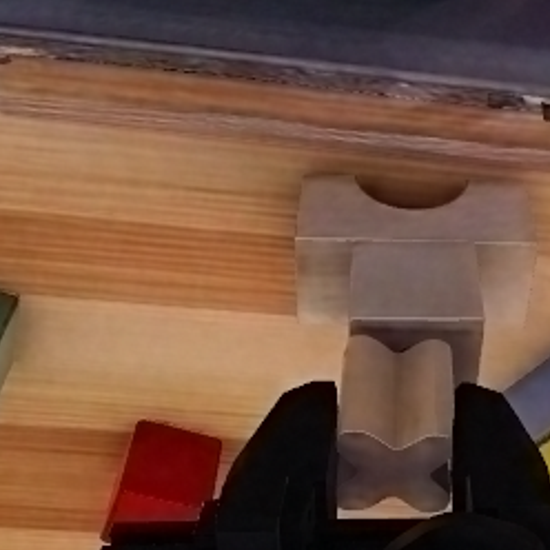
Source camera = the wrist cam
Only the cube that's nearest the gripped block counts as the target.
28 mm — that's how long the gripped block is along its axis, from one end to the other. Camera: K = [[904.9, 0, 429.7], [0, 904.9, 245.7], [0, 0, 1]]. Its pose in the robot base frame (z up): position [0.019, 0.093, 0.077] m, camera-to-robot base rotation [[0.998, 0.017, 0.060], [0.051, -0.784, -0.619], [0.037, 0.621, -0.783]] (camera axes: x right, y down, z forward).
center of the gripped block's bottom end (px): (396, 376)
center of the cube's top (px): (415, 366)
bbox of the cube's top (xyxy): [348, 318, 487, 409]
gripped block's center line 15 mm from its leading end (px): (395, 426)
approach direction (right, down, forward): [-0.04, -0.62, 0.78]
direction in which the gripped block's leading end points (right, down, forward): [-0.02, -0.59, 0.81]
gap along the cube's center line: 3.3 mm
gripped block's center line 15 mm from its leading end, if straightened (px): (396, 428)
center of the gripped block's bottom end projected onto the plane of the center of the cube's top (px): (395, 365)

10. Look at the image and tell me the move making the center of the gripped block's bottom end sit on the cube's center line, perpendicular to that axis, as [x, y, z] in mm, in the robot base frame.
[4.4, -0.1, 0.0]

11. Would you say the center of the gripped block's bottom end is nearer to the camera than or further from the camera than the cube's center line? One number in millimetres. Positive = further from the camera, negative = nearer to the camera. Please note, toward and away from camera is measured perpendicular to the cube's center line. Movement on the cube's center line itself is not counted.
-0.4

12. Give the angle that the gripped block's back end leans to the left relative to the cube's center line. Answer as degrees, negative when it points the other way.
1

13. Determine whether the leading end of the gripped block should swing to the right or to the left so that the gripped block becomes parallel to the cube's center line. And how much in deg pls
1 degree left

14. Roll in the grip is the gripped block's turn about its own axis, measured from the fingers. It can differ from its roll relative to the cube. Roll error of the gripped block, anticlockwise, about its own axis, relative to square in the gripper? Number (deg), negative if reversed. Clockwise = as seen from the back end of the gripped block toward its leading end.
-4

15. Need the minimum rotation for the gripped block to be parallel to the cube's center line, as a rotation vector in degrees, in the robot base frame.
[2, 1, 0]

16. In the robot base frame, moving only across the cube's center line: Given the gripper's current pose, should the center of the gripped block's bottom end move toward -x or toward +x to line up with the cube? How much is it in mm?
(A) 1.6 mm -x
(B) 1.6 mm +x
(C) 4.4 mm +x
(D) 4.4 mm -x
C

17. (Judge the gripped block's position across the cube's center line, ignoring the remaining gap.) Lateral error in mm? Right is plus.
-4.4 mm

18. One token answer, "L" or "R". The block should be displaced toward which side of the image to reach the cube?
R

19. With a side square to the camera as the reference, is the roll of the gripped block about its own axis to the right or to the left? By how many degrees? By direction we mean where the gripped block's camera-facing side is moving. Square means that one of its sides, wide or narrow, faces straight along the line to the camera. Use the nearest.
2 degrees right

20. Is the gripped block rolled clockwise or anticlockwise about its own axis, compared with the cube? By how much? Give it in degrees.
1 degree clockwise

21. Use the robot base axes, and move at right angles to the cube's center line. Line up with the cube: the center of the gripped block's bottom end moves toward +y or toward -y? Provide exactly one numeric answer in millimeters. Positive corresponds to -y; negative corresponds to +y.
0.1
